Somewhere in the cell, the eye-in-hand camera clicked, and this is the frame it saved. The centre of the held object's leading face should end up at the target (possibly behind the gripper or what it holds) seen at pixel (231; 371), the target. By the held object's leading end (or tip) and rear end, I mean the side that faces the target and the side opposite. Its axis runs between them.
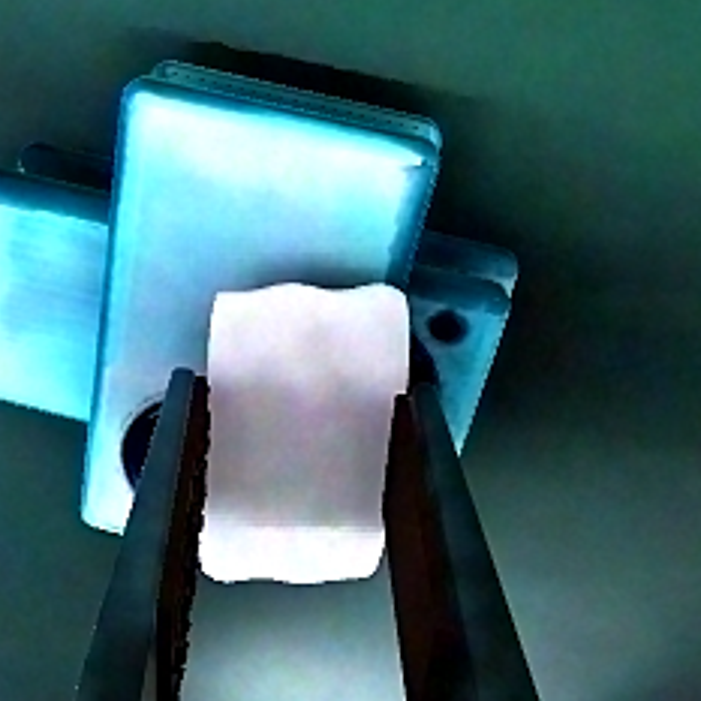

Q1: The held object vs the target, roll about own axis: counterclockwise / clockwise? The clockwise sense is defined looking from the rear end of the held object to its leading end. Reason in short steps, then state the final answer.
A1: Across its leading end, its midline runs from [206, 427] to [398, 441]
Matched to the target, that would run from [207, 418] to [396, 450]
So it's rolled about 6° counterclockwise
So: counterclockwise
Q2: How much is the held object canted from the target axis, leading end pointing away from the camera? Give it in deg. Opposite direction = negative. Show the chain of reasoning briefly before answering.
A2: Leading end at [302, 434]
10 mm back along its center line: [303, 468]
If it were straight, that would be at [294, 473]
The difference has a component of 6.5 px toward the camera
At about 4.53 px/mm, that's 6.5 / 4.53 = 1.4 mm
Its rear end leans asin(1.4 / 10) = 8° that way, so its leading end points away from the camera
So: 8
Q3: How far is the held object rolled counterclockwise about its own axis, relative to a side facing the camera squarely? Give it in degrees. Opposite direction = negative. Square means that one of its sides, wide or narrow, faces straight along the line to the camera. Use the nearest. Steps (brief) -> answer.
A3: Across its leading end, its midline runs from [206, 427] to [398, 441]
Square to the camera, that would run from [206, 437] to [398, 431]
So it's rolled about 7° clockwise
So: -7
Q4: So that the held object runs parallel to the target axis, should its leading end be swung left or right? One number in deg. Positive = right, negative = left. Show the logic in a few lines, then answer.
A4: Leading end at [302, 434]
10 mm back along its center line: [303, 468]
If it were straight, that would be at [294, 473]
The difference has a component of 7.7 px right
At about 5.98 px/mm, that's 7.7 / 5.98 = 1.3 mm
Its rear end leans asin(1.3 / 10) = 7° that way, so its leading end points left
So: 7
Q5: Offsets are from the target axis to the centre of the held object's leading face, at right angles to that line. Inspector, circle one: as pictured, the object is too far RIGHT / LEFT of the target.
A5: Right
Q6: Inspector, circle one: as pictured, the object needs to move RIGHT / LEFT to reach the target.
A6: Left
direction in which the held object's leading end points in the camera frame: [0.03, -0.31, 0.95]
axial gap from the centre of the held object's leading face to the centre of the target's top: 11.0 mm
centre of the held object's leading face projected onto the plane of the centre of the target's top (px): [309, 396]
